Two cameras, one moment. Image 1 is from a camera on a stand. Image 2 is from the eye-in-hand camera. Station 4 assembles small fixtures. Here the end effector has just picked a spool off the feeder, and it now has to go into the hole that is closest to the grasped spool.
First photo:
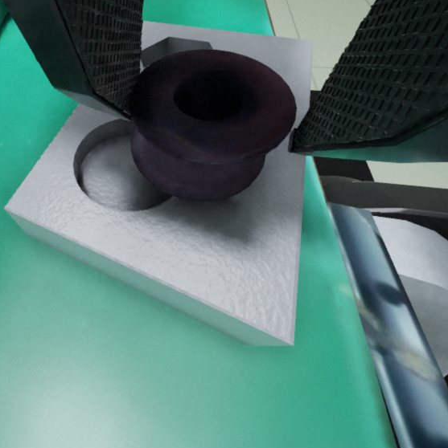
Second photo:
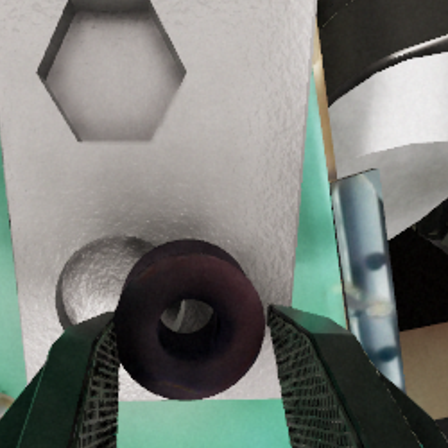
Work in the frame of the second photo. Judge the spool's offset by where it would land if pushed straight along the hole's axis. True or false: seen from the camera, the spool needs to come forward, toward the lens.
False
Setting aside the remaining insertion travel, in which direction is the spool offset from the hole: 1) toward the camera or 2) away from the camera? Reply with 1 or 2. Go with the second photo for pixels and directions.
1
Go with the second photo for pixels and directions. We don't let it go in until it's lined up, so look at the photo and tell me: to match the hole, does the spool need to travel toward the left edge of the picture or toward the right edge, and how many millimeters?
Toward the left edge, 17.2 mm
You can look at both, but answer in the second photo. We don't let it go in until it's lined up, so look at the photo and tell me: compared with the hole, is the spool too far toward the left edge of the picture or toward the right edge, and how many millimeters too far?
Toward the right edge, 17.2 mm
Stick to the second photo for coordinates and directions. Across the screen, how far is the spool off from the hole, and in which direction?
17.2 mm to the right
